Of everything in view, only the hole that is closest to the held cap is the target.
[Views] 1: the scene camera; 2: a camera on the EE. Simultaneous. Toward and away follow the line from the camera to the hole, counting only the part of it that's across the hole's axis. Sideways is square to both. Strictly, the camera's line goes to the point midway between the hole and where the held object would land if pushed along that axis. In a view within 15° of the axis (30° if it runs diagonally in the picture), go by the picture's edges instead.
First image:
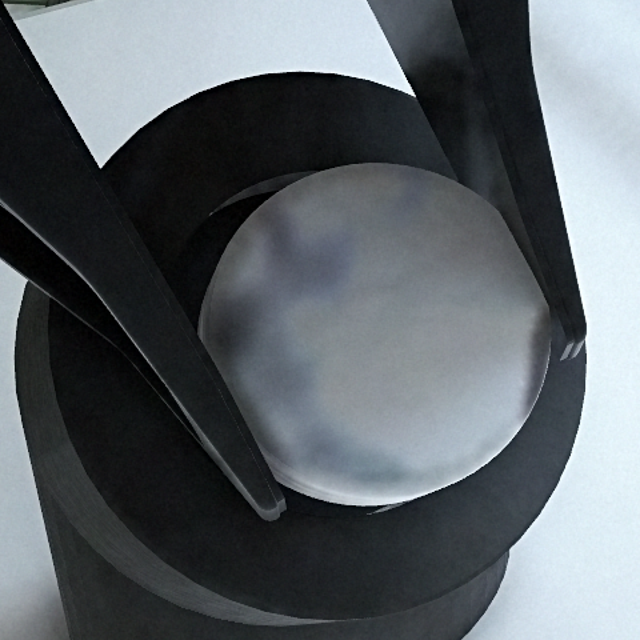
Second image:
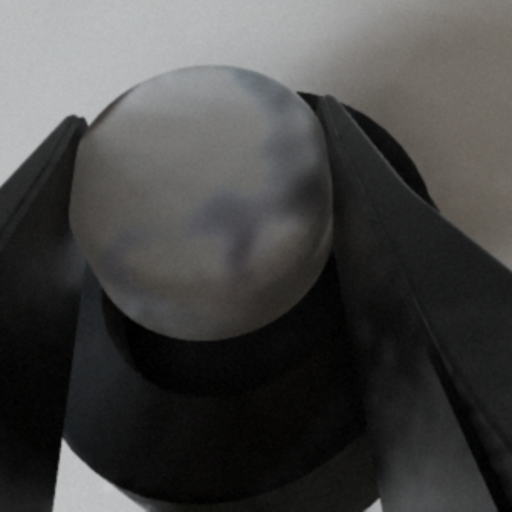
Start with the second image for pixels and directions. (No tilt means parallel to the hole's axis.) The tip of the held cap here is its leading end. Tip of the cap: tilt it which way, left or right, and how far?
9° to the right

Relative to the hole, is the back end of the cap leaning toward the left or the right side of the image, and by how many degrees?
Toward the right side, 9 degrees

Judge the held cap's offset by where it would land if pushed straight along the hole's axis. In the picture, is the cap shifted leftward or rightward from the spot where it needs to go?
It's shifted rightward.

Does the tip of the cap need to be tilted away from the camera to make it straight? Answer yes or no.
no

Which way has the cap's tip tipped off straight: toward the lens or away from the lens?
Away from the lens, by 8°.

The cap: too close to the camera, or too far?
Too far

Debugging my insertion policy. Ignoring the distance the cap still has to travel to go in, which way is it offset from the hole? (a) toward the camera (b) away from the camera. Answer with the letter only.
b

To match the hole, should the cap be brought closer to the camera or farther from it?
Closer
